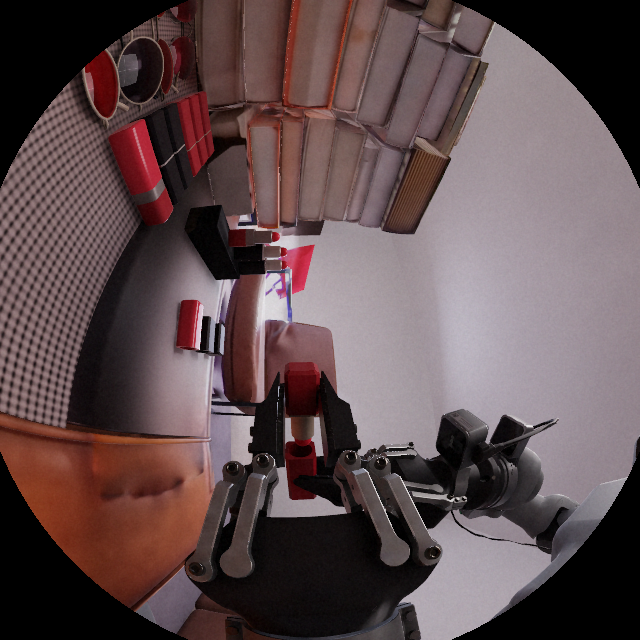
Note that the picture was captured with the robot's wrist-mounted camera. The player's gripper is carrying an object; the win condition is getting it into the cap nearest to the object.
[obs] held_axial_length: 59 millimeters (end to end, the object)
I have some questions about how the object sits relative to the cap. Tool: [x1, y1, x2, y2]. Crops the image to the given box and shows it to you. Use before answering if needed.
[250, 390, 350, 490]
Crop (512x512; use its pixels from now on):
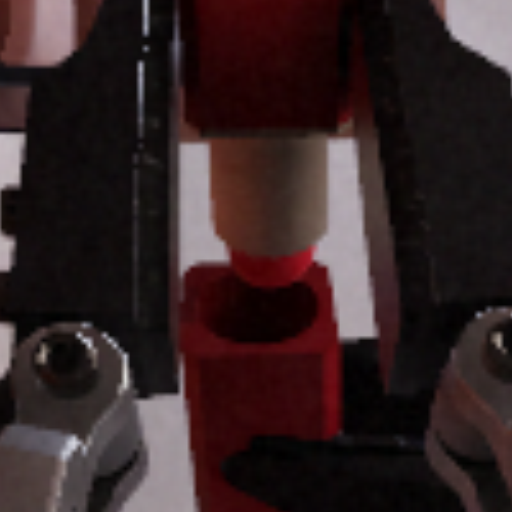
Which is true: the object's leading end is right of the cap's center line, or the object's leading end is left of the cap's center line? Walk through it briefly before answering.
Leading end at (271, 276), cap at (257, 306)
Gap along the axis ≈ 1.9 mm
Pushed straight in, it lands at (272, 286)
Its miss has a component of 15.2 px right
Scale that way ≈ 7.37 px/mm
Offset = 15.2 / 7.37 = 2.1 mm
Answer: right
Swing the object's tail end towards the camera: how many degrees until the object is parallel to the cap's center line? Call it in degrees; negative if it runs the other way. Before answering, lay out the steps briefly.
If it were straight, the object would be seen about 52° from end-on
It's seen about 52° from end-on
Its tail end leans 52 - 52 = 0°
Answer: 0
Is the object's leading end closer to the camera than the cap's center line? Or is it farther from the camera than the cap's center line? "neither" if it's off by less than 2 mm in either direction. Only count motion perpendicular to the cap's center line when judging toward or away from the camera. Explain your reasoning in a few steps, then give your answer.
Leading end at (271, 276), cap at (257, 306)
Gap along the axis ≈ 1.9 mm
Pushed straight in, it lands at (272, 286)
Its miss has a component of 18.8 px farther from the camera
Scale that way ≈ 4.42 px/mm
Offset = 18.8 / 4.42 = 4.3 mm
Answer: farther
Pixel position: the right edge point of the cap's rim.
(320, 304)
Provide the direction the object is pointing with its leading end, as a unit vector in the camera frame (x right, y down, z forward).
[-0.01, 0.99, 0.14]
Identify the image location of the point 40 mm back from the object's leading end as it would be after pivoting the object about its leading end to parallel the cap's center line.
(264, 23)
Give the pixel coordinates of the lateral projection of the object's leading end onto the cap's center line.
(257, 295)
